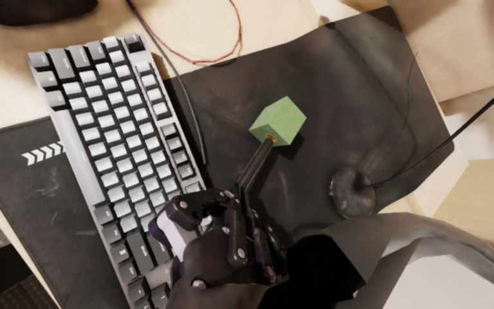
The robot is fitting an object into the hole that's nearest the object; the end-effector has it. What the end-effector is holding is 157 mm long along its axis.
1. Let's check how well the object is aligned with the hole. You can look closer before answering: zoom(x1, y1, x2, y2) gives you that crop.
zoom(210, 100, 310, 200)
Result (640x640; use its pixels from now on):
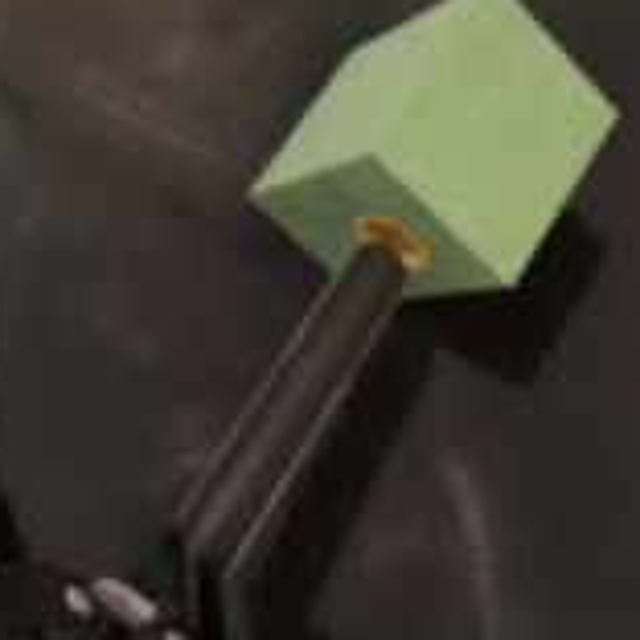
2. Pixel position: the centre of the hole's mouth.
(392, 242)
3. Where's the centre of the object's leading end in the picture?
(383, 260)
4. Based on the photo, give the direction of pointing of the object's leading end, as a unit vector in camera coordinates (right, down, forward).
[0.51, -0.75, 0.41]
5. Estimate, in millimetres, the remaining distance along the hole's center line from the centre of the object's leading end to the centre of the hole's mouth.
7 mm
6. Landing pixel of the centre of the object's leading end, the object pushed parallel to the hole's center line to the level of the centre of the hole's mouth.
(398, 238)
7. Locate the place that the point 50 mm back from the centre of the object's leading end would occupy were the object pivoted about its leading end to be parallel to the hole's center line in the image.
(266, 437)
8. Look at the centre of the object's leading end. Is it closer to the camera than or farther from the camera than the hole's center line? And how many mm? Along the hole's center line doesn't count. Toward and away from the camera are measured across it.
Can't tell exactly from this view: somewhere between 11 mm closer and 1 mm closer. I'd look again from closer, or from another side.
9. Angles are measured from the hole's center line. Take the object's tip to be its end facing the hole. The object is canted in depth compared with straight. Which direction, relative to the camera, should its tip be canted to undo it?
Toward the camera
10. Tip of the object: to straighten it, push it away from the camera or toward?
Toward
